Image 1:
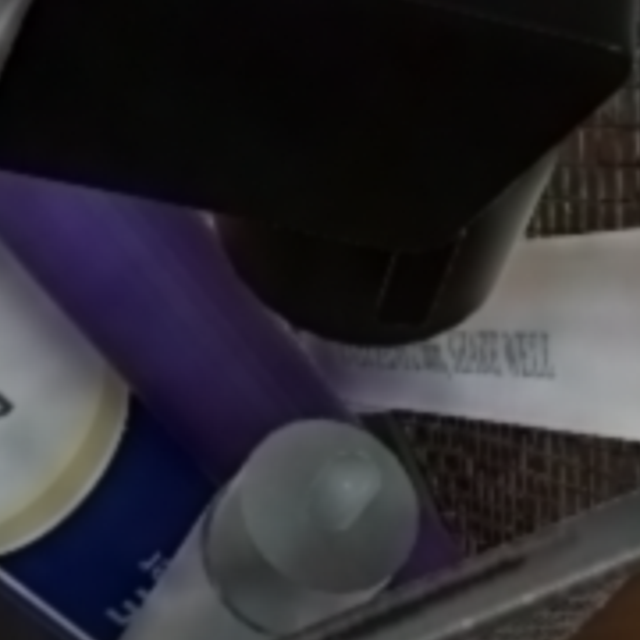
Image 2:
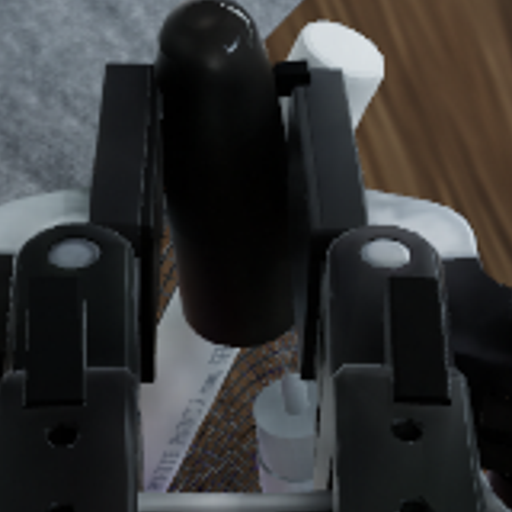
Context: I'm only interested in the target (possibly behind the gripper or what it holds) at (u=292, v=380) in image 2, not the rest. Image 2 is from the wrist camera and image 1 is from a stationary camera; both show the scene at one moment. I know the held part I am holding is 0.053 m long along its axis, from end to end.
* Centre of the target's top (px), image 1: (351, 470)
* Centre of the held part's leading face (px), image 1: (363, 207)
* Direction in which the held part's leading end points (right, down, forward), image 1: [-0.17, 0.24, 0.96]
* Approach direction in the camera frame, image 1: [0.03, 0.23, 0.97]
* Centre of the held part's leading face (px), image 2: (244, 298)
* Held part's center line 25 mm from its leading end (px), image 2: (228, 178)
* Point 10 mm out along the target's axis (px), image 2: (290, 352)
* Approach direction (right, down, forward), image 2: [-0.01, 0.50, 0.87]
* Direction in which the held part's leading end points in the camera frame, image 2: [0.02, 0.66, 0.75]
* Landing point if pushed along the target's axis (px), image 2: (254, 376)
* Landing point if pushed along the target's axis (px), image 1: (369, 391)
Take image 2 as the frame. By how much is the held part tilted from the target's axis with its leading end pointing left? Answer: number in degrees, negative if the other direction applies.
-1
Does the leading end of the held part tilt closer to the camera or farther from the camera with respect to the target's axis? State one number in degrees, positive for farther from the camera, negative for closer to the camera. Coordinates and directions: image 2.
-11
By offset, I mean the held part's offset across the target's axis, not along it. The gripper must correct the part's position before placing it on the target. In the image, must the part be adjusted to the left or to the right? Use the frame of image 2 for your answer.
To the right
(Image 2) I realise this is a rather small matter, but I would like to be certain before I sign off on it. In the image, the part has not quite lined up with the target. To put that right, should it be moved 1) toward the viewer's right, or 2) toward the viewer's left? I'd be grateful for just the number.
1
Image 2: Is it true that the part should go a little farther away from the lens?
No
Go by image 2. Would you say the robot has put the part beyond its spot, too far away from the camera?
Yes
